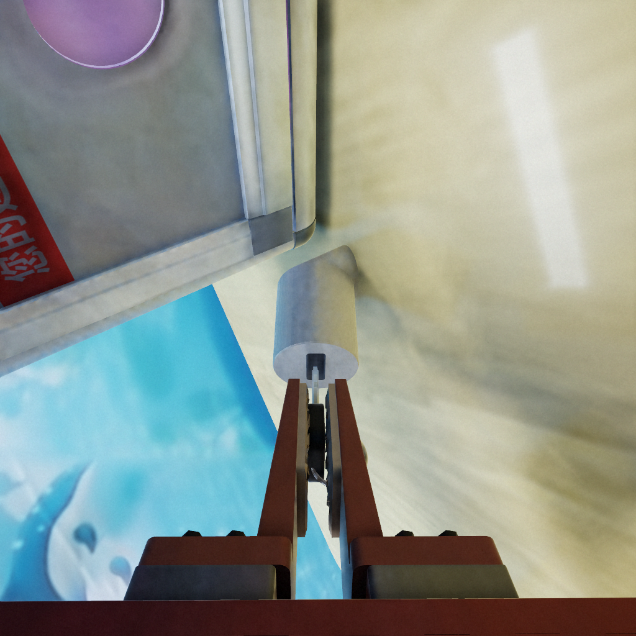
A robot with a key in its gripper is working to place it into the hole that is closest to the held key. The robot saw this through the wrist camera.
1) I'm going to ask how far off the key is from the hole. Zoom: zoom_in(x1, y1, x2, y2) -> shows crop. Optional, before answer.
zoom_in(210, 310, 470, 570)
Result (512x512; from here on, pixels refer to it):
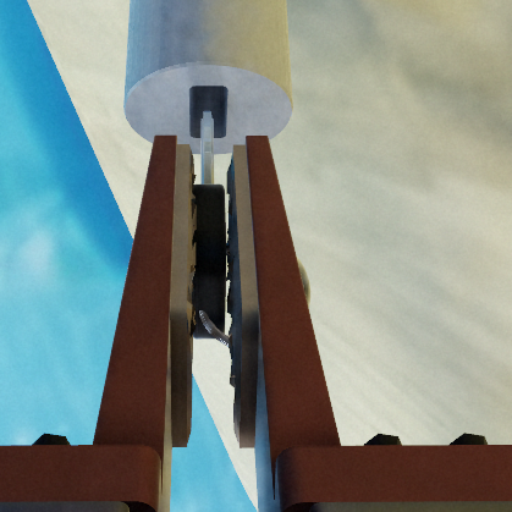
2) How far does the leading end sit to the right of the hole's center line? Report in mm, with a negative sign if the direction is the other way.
0
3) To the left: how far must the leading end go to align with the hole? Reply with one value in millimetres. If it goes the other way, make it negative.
0
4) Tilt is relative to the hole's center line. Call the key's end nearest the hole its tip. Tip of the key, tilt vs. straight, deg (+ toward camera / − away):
-19°
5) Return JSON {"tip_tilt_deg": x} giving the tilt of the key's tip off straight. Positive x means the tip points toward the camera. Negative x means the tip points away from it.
{"tip_tilt_deg": -19}
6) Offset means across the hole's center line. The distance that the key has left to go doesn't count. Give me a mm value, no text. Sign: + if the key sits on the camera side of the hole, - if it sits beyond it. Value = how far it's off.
1
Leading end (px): (207, 112)
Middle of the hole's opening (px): (208, 112)
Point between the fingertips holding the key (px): (211, 201)
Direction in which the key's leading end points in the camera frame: [-0.01, -0.55, 0.83]
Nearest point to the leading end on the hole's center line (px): (208, 114)
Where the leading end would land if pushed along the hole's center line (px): (207, 111)
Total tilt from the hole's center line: 19°
